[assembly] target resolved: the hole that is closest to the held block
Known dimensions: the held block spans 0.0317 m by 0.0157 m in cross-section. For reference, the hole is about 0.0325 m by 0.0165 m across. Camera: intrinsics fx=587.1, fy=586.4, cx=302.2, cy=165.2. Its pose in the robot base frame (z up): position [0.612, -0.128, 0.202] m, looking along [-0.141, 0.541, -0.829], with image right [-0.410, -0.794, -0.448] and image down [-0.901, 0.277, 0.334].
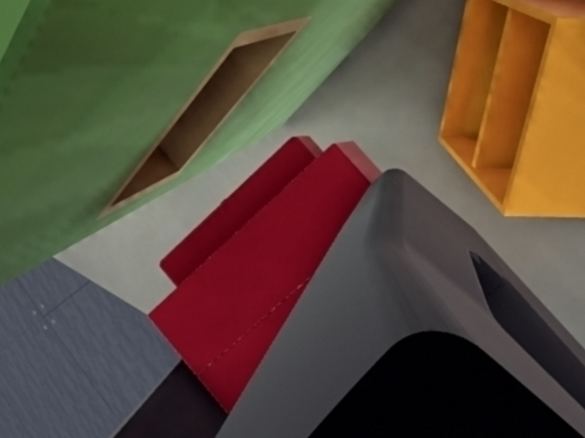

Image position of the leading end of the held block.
(233, 197)
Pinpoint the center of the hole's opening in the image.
(201, 120)
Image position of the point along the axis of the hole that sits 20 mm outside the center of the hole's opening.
(297, 227)
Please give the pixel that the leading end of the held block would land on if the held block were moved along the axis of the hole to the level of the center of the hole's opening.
(175, 133)
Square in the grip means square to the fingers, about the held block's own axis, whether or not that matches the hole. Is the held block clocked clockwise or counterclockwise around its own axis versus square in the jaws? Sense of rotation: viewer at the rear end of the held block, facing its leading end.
clockwise
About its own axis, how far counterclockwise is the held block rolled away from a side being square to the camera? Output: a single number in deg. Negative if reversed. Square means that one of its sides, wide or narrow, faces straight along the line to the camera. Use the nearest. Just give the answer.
+19
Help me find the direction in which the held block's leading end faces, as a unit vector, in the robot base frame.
[0.93, 0.38, -0.04]
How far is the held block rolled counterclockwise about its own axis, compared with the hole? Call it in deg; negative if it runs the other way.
-20
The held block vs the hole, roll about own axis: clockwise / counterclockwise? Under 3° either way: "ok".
clockwise
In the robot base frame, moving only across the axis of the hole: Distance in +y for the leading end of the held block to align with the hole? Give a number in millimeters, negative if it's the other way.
0
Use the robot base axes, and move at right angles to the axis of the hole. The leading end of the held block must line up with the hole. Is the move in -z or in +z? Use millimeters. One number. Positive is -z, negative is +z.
+5
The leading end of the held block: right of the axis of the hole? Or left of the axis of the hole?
left
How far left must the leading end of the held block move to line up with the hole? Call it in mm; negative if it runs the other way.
-4
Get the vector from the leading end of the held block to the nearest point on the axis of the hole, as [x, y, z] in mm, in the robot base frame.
[0.1, -0.3, -5.4]
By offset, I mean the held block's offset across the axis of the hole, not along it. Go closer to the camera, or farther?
Farther.
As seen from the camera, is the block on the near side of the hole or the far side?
near
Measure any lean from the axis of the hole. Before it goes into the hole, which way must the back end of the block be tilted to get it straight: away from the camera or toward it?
The back end must be tilted 2° away from the camera.
